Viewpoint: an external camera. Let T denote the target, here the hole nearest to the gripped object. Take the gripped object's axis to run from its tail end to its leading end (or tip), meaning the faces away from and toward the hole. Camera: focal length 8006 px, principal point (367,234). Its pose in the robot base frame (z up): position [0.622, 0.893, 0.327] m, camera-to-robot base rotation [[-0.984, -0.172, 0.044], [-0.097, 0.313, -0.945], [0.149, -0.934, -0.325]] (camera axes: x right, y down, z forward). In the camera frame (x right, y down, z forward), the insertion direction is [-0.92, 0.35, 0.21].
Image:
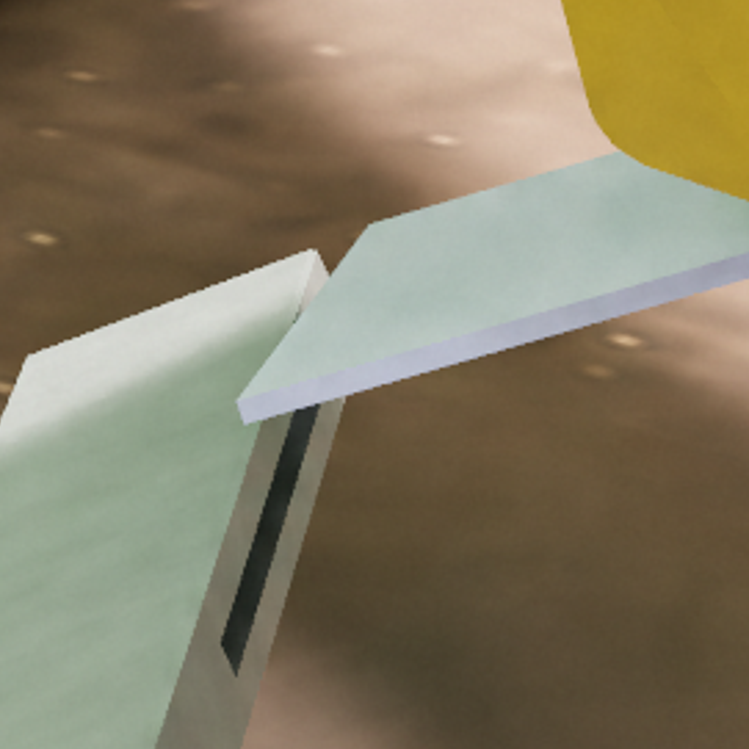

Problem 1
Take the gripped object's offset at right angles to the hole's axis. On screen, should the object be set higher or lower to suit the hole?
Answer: lower

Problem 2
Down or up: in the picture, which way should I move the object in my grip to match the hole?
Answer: down

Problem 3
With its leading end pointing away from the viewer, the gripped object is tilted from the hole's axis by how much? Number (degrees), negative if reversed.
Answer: -1

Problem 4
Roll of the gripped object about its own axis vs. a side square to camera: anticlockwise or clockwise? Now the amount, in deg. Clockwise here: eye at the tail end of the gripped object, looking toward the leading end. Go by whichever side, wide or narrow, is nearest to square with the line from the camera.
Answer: 8 deg anticlockwise

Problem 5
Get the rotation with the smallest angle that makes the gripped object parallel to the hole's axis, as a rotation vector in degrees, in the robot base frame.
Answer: [0, 4, 0]

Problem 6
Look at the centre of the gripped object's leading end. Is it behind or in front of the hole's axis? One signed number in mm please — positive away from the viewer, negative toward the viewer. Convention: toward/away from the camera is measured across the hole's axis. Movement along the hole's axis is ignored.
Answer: -8

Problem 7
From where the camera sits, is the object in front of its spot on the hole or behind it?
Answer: in front

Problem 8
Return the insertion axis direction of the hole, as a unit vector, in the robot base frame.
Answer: [0.85, 0.00, -0.53]

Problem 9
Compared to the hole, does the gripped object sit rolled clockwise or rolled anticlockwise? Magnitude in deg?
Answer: 8 deg clockwise

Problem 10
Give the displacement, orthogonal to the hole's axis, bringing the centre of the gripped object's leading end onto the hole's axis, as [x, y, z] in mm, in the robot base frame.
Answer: [-6.1, -4.8, -9.9]
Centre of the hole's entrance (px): (279,496)
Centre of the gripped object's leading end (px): (310,319)
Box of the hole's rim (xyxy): [220, 334, 332, 677]
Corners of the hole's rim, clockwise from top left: (318,334), (332,365), (236,677), (220,643)
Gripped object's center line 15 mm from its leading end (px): (536,251)
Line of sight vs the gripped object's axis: 78 deg
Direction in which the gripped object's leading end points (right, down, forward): [-0.94, 0.28, 0.19]
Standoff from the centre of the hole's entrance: 8 mm
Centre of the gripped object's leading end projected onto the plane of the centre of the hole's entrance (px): (198,361)
